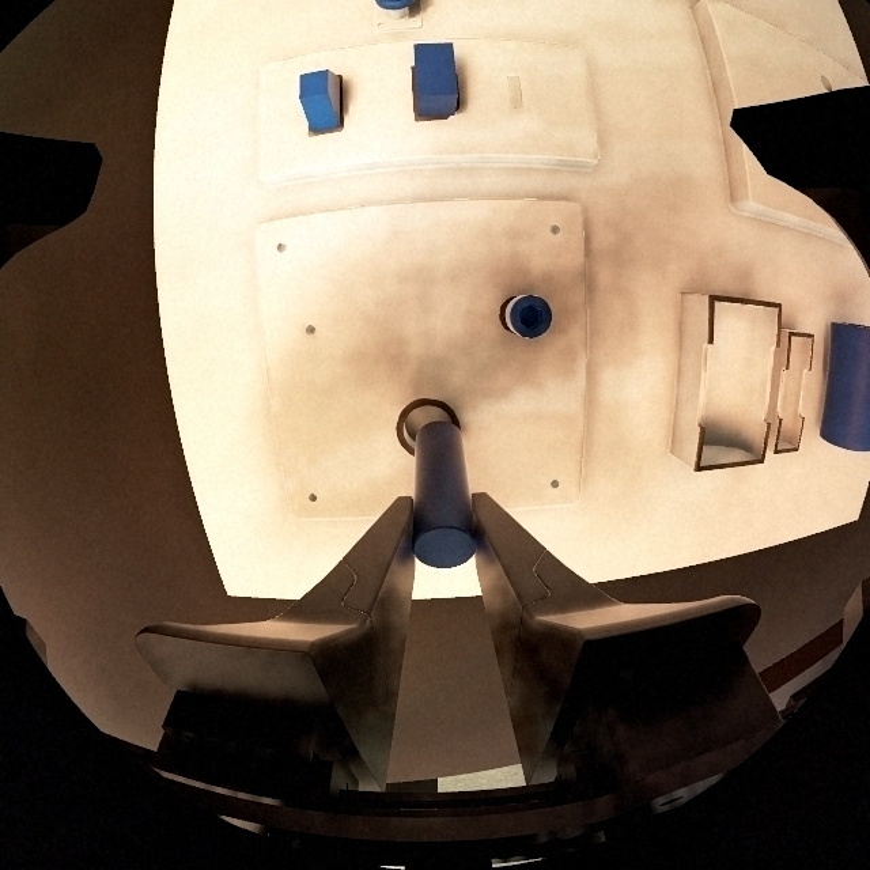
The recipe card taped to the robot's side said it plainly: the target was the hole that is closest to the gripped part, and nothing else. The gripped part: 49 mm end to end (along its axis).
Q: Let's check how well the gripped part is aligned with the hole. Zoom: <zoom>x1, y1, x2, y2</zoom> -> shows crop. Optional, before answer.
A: <zoom>340, 340, 580, 580</zoom>
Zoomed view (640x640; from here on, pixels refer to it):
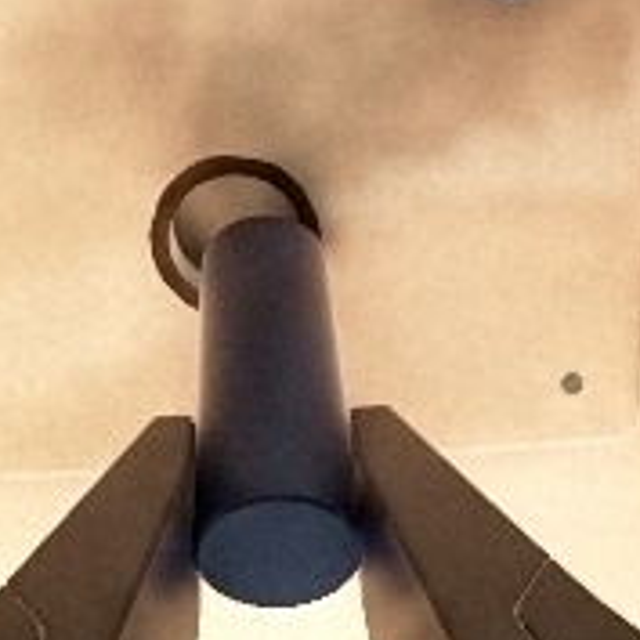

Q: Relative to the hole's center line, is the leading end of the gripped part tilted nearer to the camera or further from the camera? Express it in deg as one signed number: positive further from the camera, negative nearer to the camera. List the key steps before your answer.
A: If it were straight, the gripped part would be seen about 19° from end-on
It's seen about 33° from end-on
Its tail end leans 33 - 19 = 14° further from the camera, so its leading end points nearer to the camera
Answer: -14

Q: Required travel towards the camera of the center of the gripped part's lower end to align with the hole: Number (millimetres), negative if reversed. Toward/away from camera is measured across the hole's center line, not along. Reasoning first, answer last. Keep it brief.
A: Leading end at [264, 267], hole at [235, 239]
Gap along the axis ≈ 2.5 mm
Pushed straight in, it lands at [264, 261]
Its miss has a component of 21.9 px further from the camera
Scale that way ≈ 7.38 px/mm
Offset = 21.9 / 7.38 = 3.0 mm
Answer: 3.0
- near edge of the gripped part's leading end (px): [263, 213]
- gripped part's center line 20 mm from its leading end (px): [269, 365]
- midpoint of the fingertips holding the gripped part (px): [262, 454]
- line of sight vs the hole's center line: 17°
